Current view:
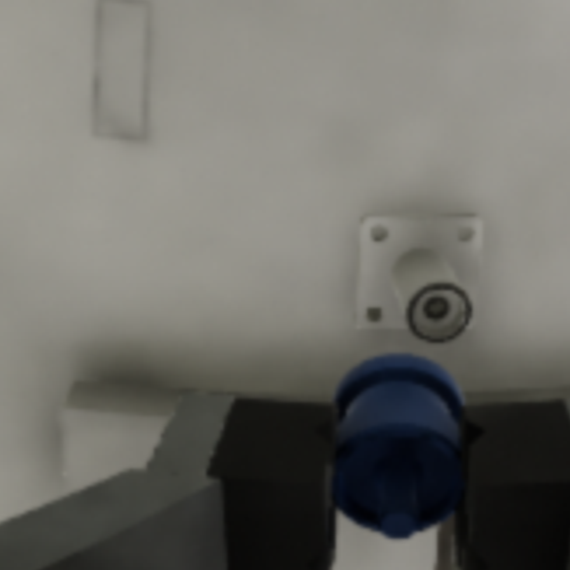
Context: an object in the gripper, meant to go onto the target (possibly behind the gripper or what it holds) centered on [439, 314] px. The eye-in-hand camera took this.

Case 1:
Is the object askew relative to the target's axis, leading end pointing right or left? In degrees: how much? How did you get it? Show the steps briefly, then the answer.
Leading end at (397, 409)
20 mm back along its center line: (398, 512)
If it were straight, that would be at (429, 508)
The difference has a component of 30.2 px left
At about 11.17 px/mm, that's 30.2 / 11.17 = 2.7 mm
Its tail end leans asin(2.7 / 20) = 8° that way, so its leading end points right
So: 8° right

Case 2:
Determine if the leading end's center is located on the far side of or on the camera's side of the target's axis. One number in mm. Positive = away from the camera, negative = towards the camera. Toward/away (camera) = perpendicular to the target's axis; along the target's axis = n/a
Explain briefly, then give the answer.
Leading end at (397, 409), target at (439, 314)
Gap along the axis ≈ 17.2 mm
Pushed straight on, it lands at (378, 346)
Its miss has a component of 8.1 px away from the camera
Scale that way ≈ 6.97 px/mm
Offset = 8.1 / 6.97 = 1.2 mm
So: 1.2

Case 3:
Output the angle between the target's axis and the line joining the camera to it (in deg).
25
